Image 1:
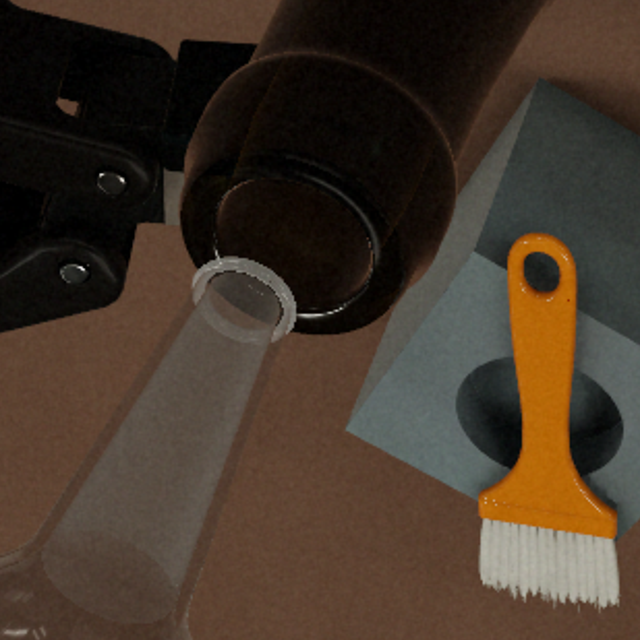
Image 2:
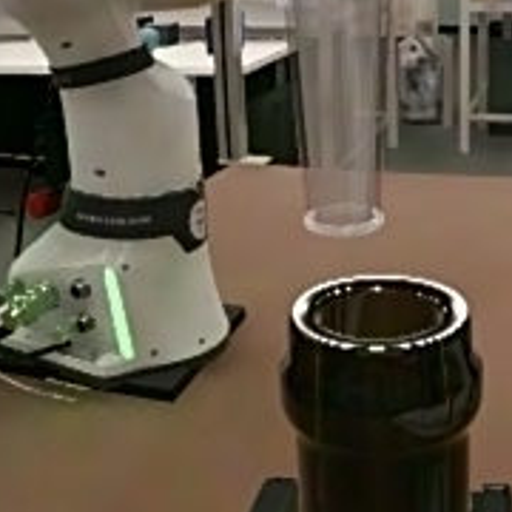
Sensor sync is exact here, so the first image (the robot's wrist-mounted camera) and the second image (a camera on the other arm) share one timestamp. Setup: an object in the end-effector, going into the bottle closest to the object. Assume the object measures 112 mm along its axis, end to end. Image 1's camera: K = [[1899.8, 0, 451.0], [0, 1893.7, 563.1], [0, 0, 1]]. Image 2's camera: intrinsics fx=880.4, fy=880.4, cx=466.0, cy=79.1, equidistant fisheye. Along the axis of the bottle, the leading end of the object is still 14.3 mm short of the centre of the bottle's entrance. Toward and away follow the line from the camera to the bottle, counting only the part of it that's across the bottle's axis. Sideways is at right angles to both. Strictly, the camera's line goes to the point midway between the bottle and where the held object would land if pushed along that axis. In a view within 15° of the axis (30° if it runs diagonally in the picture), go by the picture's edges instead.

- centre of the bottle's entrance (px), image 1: (290, 248)
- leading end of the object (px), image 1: (246, 296)
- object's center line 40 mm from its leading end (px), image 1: (117, 557)
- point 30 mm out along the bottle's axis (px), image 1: (208, 424)
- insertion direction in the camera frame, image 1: [0.25, -0.75, 0.62]
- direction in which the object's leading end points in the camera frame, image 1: [0.26, -0.74, 0.62]
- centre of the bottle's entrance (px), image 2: (379, 309)
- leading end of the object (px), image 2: (344, 225)
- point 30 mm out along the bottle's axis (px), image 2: (374, 123)
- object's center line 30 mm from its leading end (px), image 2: (337, 27)
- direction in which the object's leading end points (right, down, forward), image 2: [0.00, 0.99, 0.17]
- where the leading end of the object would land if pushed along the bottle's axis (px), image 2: (347, 311)
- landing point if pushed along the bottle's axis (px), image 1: (285, 216)
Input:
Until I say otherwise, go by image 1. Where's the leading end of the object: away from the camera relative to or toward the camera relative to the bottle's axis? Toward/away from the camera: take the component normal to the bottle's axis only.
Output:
toward
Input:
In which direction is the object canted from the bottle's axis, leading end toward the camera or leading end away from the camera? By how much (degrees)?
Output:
0°
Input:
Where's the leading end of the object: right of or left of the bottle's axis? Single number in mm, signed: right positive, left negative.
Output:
-2.2
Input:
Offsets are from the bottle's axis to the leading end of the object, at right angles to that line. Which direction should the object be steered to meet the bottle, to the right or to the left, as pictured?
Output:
It should be steered to the right.
